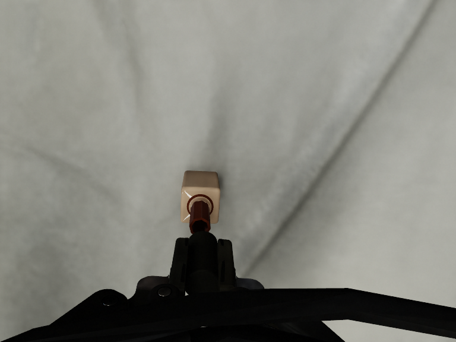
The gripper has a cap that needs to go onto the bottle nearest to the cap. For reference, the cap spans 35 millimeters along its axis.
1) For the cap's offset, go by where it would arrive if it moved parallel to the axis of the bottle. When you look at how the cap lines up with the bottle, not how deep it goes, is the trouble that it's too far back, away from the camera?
Yes
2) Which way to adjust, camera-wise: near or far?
Near.
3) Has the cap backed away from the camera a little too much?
Yes
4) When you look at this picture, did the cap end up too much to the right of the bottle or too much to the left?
right
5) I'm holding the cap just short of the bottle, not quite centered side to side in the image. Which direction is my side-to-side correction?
Leftward.
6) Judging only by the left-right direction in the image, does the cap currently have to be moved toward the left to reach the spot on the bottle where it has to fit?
Yes
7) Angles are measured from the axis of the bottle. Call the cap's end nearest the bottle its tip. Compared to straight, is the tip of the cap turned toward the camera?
Yes
